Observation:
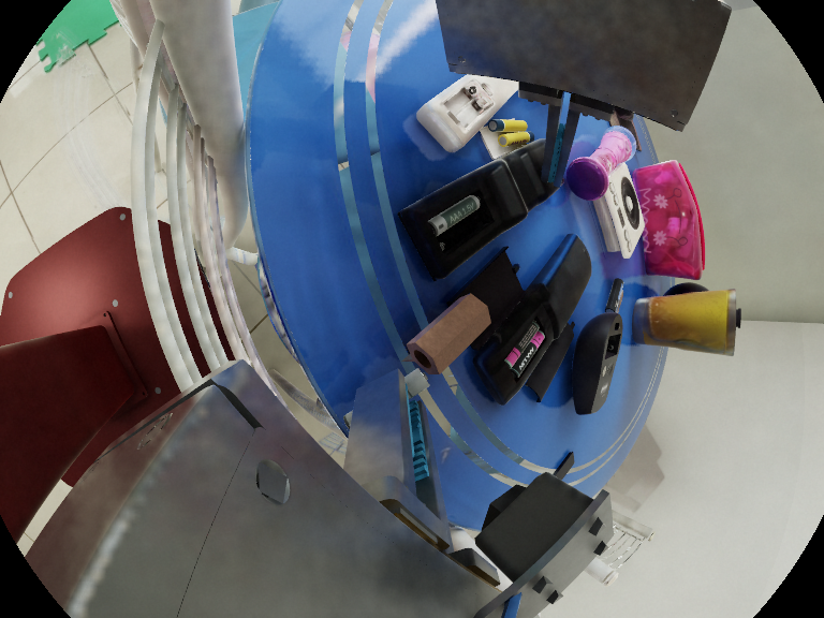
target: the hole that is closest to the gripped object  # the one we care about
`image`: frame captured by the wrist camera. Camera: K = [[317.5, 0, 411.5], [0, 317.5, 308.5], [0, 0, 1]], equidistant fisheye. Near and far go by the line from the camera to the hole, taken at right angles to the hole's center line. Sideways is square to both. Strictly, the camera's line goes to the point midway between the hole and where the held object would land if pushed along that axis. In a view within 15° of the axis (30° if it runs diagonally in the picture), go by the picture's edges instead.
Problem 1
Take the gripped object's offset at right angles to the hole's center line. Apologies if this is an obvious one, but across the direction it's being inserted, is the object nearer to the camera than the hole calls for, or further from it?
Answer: nearer
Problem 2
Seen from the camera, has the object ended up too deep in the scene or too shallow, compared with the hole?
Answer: Too shallow
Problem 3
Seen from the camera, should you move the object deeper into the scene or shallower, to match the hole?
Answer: Deeper
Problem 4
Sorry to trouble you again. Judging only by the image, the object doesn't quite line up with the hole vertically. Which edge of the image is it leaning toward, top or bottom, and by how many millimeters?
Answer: Bottom, 7 mm
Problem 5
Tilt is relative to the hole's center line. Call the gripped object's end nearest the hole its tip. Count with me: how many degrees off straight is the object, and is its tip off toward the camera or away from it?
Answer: 19 degrees, toward the camera.
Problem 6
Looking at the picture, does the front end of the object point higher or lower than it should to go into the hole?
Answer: lower
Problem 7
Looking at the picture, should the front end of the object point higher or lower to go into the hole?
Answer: higher
